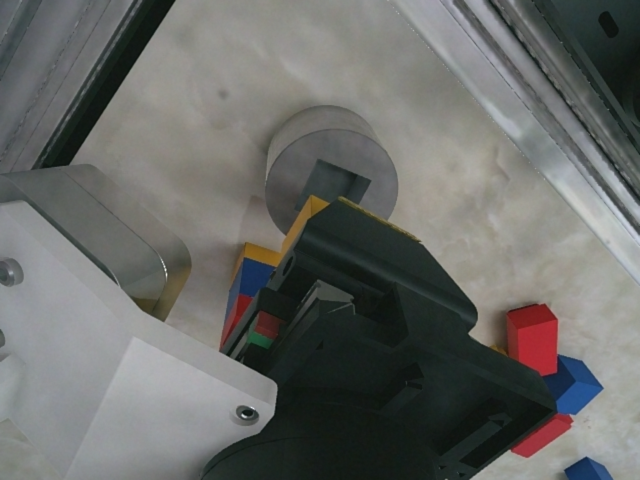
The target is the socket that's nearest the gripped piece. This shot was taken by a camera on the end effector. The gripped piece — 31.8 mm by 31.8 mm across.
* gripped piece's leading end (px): (323, 232)
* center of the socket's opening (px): (332, 195)
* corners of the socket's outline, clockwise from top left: (317, 158), (372, 180), (345, 228), (293, 209)
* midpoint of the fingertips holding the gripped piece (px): (322, 262)
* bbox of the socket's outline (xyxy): [293, 158, 372, 228]
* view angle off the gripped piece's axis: 31°
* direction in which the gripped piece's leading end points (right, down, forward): [-0.02, -0.53, 0.85]
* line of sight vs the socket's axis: 26°
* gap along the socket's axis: 25.4 mm
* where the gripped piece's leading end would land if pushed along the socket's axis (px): (320, 209)
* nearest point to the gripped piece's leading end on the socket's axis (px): (337, 217)

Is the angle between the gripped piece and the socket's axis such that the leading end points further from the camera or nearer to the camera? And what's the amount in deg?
0°

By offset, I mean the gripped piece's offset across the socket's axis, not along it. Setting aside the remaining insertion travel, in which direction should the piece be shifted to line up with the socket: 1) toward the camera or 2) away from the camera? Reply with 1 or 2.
1

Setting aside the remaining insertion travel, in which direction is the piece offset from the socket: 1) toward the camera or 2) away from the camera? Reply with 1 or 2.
2

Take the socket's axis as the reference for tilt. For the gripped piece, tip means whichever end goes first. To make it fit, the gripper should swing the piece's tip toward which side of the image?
Left

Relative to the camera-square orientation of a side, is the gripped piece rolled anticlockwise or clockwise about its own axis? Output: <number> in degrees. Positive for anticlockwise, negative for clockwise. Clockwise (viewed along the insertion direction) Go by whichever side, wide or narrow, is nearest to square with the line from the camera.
-32

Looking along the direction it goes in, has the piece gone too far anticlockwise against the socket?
No

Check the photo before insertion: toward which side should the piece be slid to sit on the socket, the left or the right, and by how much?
The right, 8.3 mm
